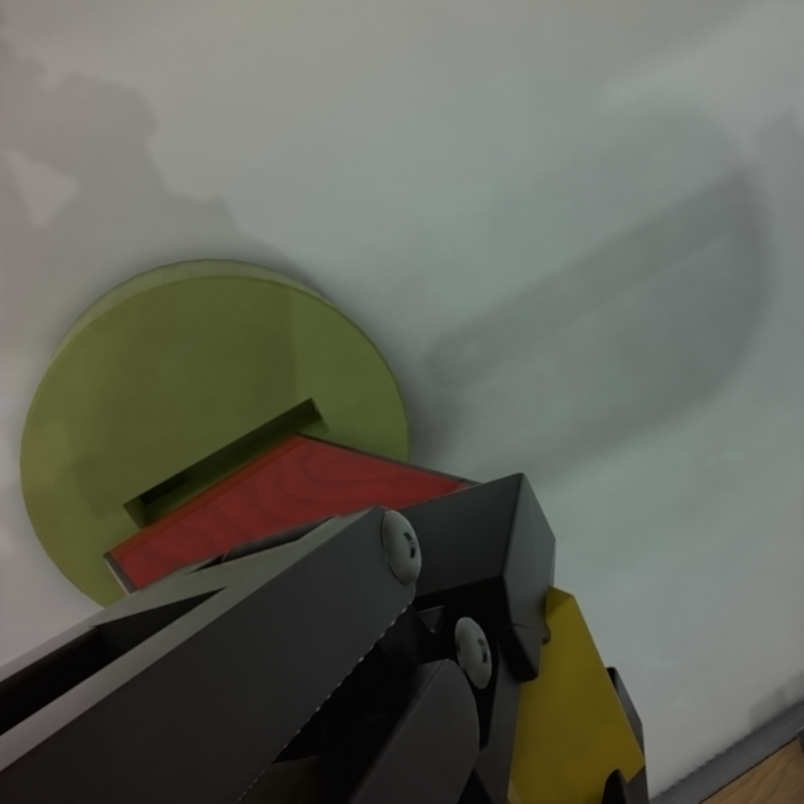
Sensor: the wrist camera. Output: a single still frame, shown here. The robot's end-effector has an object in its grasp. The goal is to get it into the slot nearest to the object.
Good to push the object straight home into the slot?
Not yet. Tilt the object's rear end 14 deg left and 9 deg to the far side, pivoting on its leading end. Turn it 3 deg counterclockwise, as seen from its rear end. Move the object 4 mm right and 2 mm to the near side. Then slide it straight in.

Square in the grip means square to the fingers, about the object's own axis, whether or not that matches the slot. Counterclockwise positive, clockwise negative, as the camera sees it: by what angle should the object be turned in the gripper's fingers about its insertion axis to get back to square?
2°

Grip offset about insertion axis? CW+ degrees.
+2°

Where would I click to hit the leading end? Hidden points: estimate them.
[214, 506]

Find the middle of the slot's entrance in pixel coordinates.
[229, 467]

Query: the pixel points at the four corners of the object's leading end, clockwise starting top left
[100, 553], [297, 431], [315, 465], [123, 590]

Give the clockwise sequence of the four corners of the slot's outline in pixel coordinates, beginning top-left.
[121, 504], [311, 396], [331, 431], [145, 538]

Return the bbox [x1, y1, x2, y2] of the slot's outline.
[121, 396, 331, 538]

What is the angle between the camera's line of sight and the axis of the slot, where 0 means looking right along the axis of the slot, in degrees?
22

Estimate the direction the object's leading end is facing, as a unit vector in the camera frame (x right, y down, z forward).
[-0.49, -0.07, 0.87]

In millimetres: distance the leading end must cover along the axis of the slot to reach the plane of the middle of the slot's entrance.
12 mm

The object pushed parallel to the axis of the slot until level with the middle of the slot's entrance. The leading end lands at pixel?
[209, 482]

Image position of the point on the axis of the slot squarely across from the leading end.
[235, 490]
